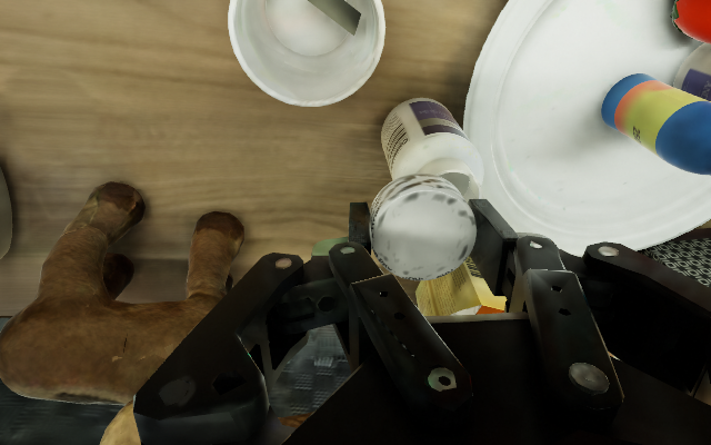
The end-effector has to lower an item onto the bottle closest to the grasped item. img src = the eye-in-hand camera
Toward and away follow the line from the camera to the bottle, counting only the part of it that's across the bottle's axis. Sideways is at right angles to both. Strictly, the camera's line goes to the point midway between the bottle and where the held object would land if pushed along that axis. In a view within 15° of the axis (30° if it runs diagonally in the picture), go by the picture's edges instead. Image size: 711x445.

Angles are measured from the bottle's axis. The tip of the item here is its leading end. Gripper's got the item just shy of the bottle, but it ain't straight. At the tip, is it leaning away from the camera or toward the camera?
Away
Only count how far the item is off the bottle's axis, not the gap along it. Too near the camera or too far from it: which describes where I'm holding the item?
Too near the camera.
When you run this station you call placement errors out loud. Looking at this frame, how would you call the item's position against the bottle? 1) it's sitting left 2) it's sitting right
1
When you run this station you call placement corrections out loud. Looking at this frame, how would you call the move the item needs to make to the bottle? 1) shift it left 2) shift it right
2
